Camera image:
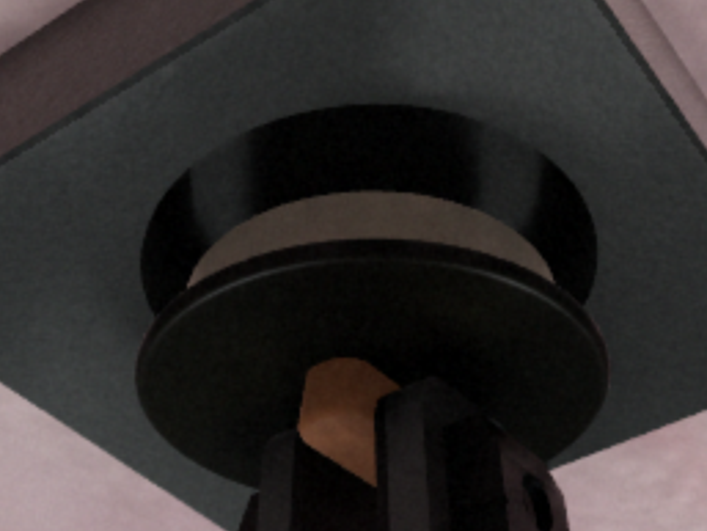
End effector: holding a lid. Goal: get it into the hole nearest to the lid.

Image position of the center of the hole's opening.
[369, 277]

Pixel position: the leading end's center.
[370, 307]

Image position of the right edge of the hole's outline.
[597, 267]

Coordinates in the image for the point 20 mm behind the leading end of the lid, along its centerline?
[373, 446]

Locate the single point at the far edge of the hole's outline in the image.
[376, 412]

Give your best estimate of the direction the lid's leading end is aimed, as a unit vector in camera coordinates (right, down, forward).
[0.00, -0.70, 0.71]

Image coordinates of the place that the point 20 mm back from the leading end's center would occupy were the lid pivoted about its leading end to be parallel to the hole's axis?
[376, 438]

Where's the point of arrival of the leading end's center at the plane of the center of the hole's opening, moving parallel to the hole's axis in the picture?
[369, 290]

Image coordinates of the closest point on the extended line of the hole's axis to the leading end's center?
[370, 295]

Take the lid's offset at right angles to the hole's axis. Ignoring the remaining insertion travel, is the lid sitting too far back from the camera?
Yes.

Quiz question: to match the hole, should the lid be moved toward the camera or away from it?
Toward it

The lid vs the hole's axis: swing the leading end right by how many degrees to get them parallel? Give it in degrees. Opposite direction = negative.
-1
